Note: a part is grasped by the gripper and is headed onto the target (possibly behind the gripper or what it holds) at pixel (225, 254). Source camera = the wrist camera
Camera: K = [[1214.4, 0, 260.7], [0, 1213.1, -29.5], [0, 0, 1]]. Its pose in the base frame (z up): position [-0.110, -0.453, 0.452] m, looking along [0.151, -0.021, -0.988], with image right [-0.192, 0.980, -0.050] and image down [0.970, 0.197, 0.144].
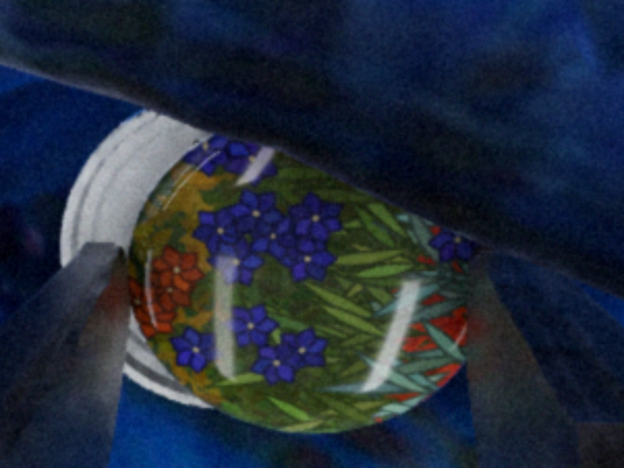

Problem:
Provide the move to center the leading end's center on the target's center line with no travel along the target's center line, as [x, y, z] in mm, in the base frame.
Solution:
[2.0, -10.3, 0.0]
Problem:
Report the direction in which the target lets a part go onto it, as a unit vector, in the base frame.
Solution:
[0.00, 0.00, -1.00]
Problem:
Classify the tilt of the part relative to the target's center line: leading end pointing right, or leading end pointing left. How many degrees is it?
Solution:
left, 1°
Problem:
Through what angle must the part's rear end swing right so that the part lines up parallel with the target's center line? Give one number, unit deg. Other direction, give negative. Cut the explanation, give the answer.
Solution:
-1
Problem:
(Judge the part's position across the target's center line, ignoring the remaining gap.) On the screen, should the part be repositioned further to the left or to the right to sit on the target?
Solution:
It should be repositioned further to the left.
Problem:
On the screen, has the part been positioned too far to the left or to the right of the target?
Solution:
It has been positioned too far to the right.
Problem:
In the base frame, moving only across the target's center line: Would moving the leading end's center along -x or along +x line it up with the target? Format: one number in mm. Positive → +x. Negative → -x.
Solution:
2
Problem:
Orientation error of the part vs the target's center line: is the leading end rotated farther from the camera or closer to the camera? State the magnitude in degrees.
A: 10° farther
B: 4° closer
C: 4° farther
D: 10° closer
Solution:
D
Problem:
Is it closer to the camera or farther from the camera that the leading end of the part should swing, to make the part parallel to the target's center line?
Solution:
farther
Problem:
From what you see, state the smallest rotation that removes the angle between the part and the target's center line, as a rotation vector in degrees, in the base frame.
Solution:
[2, -10, 0]
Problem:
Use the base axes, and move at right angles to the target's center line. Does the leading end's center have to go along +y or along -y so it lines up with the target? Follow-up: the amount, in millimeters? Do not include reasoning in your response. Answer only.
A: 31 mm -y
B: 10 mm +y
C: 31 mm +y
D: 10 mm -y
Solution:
D
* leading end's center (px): [309, 272]
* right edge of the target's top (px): [393, 276]
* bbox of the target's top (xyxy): [60, 92, 392, 410]
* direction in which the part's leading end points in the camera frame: [0.04, -0.32, 0.95]
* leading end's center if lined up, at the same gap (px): [222, 270]
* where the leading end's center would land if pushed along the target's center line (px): [309, 256]
